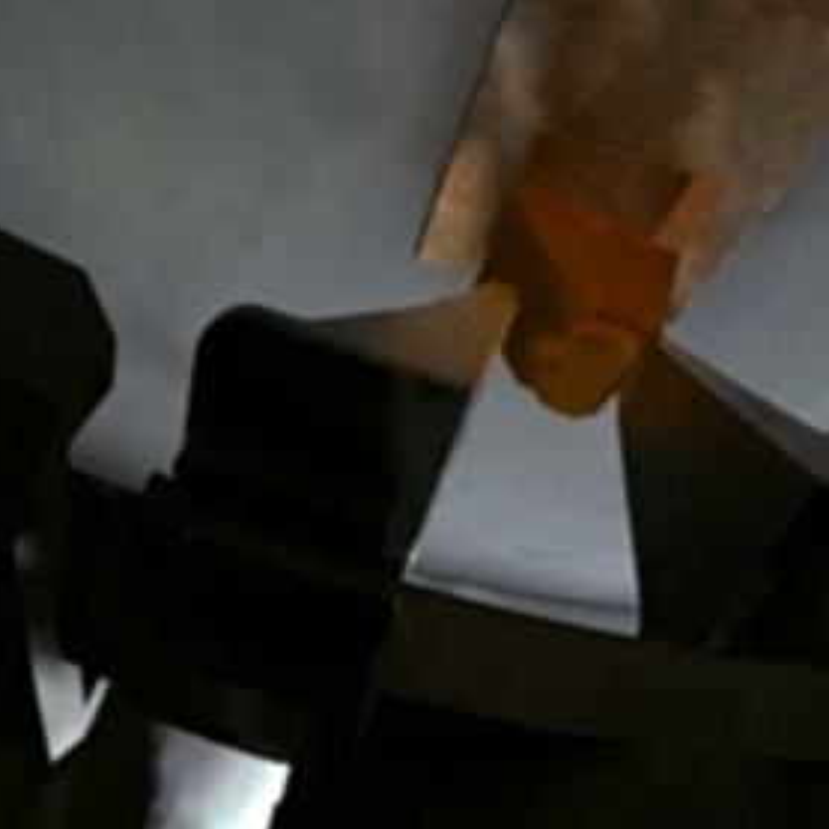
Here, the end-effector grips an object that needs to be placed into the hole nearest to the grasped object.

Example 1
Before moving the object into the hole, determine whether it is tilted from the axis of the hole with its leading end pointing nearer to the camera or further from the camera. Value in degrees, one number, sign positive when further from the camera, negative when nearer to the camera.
5
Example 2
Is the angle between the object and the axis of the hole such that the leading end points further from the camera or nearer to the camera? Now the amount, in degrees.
5 degrees further
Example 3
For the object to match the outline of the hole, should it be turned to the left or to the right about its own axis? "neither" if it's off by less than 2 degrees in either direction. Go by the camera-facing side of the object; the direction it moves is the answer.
neither
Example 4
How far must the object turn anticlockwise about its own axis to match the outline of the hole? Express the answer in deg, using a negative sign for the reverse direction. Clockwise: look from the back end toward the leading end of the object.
1
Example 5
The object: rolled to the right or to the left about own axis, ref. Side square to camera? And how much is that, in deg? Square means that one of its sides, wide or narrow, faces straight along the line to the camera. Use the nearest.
8 degrees right
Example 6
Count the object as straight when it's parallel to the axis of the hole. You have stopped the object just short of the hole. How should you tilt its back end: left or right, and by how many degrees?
Right, 10°
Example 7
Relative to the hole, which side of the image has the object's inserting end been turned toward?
Right
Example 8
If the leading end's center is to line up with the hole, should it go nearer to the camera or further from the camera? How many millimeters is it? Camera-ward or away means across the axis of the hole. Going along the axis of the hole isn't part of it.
11.2 mm nearer
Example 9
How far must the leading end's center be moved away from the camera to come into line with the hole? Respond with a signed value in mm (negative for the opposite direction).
-11.2
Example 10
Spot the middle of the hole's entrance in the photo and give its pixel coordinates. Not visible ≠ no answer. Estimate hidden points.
[600, 218]
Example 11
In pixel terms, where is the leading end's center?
[572, 269]
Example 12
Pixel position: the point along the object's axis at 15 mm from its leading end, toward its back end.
[552, 328]
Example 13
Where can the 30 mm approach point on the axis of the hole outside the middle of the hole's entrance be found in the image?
[592, 358]
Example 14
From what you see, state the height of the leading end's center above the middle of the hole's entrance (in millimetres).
3.8
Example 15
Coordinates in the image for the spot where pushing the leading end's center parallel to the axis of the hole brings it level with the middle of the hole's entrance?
[573, 253]
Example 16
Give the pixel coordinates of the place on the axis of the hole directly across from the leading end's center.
[599, 234]
